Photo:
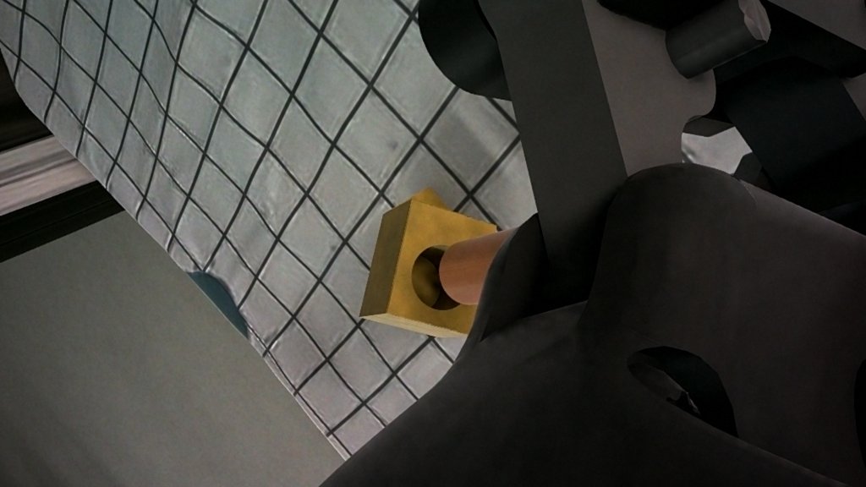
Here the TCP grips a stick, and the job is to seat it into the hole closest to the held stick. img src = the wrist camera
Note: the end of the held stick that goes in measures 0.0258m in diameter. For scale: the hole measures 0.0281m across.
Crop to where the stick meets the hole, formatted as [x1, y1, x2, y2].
[390, 220, 530, 360]
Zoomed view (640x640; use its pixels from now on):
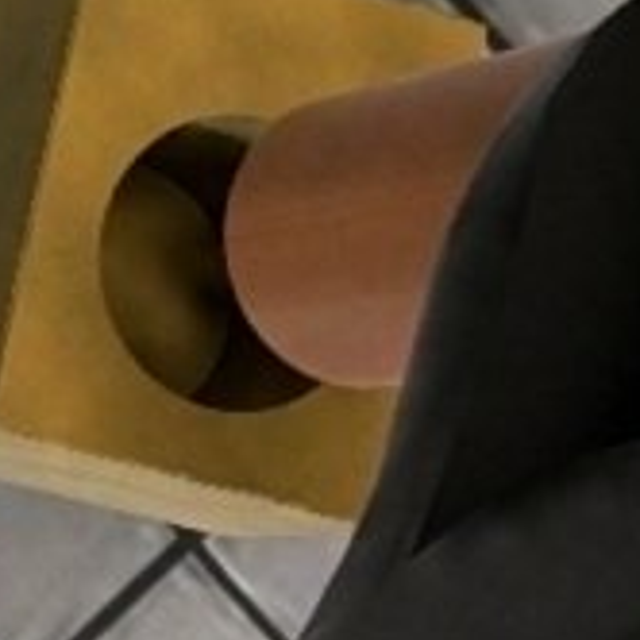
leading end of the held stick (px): (355, 240)
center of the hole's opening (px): (238, 262)
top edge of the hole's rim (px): (205, 116)
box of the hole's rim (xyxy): [98, 114, 375, 412]
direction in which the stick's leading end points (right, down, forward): [-0.41, 0.11, 0.90]
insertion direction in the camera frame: [-0.37, 0.13, 0.92]

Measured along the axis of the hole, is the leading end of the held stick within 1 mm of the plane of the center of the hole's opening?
no
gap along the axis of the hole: 23 mm
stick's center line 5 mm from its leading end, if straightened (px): (379, 235)
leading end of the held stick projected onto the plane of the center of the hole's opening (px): (254, 263)

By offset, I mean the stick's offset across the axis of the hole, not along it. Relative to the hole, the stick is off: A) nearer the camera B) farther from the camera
B
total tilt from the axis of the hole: 2.9°
